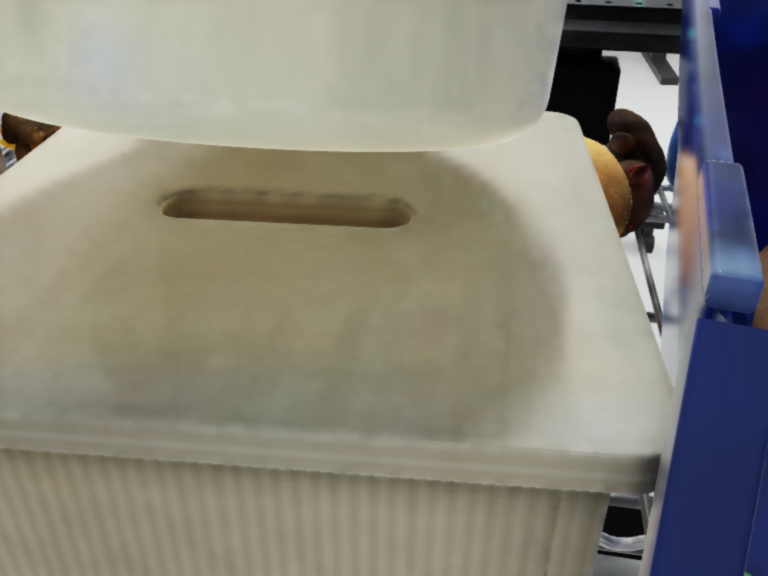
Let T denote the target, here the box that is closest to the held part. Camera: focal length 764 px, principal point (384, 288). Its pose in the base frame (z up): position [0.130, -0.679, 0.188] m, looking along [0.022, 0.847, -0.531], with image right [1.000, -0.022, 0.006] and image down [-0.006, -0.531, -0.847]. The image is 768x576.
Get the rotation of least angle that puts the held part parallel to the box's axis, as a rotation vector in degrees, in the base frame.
[13, -5, 0]
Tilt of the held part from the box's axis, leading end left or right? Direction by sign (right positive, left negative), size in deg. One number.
-6
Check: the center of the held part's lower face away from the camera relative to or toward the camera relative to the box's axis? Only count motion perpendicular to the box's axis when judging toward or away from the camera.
Away
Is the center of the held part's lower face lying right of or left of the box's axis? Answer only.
Left
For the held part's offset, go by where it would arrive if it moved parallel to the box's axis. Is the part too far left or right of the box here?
left
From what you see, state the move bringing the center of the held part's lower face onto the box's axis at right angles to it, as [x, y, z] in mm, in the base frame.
[3.2, -1.0, 0.0]
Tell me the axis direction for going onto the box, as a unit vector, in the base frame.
[0.00, 0.00, -1.00]
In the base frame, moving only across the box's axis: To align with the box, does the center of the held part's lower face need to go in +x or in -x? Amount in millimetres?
3.2 mm +x
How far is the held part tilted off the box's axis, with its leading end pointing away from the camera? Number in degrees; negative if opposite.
-13
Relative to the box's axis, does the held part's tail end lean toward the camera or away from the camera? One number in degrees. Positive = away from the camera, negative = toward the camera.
13
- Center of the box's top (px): (286, 206)
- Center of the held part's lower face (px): (265, 113)
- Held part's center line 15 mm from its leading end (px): (268, 42)
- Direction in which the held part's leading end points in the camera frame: [-0.08, 0.95, 0.32]
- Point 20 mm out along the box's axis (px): (280, 123)
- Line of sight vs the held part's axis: 84 degrees
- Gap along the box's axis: 21.9 mm
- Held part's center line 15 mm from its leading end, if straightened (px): (260, 44)
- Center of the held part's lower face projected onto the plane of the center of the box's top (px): (273, 204)
